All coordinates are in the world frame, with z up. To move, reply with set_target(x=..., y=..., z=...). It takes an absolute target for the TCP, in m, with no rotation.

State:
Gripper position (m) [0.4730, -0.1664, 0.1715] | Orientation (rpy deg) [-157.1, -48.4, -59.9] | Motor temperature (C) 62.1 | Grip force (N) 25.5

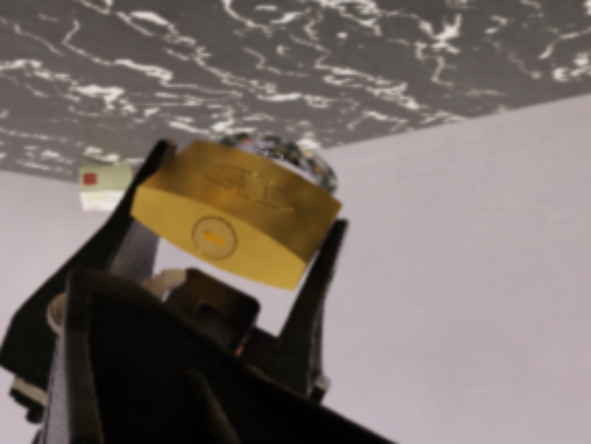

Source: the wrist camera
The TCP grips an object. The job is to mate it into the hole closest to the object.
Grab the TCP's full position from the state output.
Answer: [0.4730, -0.1664, 0.1715]
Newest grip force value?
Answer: 25.5 N
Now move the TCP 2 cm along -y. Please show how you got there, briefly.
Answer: Now at [0.4730, -0.1664, 0.1715]
Move by [0.0000, -0.0200, 0.0000]
x: 0.4730 + 0.0000 = 0.4730
y: -0.1664 - 0.0200 = -0.1864
z: 0.1715 + 0.0000 = 0.1715
Answer: set_target(x=0.4730, y=-0.1864, z=0.1715)
